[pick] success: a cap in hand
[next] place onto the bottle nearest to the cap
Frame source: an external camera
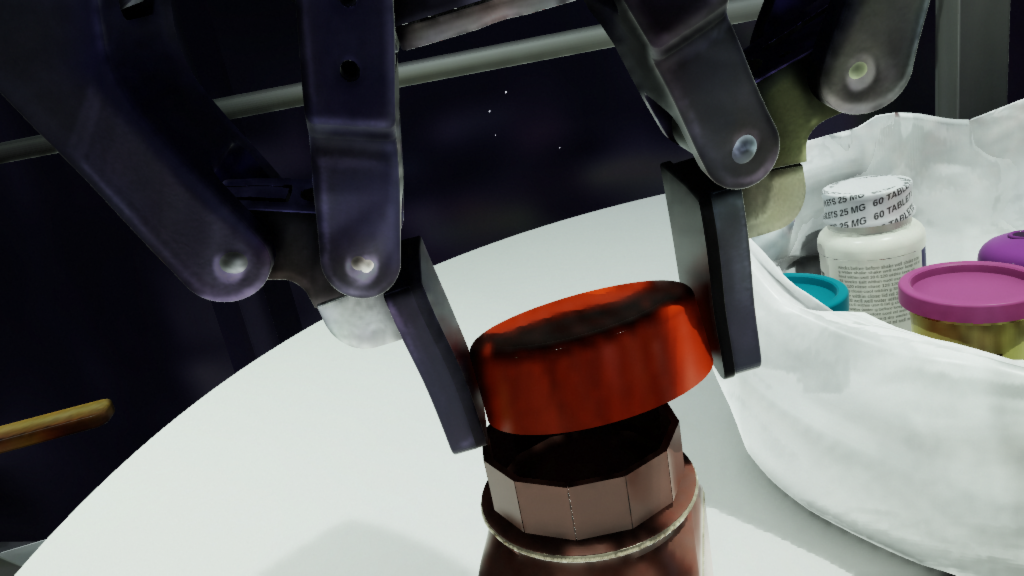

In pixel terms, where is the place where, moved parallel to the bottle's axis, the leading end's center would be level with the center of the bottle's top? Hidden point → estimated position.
(602, 415)

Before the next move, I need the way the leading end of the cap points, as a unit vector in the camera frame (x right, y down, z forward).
[0.28, 0.95, 0.15]

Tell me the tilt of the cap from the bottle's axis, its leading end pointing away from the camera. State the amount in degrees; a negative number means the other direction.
-9

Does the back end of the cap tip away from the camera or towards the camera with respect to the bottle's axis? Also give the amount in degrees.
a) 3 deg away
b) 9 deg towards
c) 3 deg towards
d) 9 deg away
d

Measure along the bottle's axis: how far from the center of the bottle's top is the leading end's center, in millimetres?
6.6 mm

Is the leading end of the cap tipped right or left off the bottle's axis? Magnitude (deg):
right, 6 deg

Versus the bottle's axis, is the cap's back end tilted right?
no

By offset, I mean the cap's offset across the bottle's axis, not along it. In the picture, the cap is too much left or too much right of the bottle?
Too much right

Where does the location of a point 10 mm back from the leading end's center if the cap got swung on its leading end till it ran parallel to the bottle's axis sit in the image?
(590, 337)

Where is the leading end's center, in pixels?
(597, 385)

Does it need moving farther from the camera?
No.

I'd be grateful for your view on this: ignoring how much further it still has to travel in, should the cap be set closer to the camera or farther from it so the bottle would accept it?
closer

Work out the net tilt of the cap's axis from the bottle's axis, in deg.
10 deg
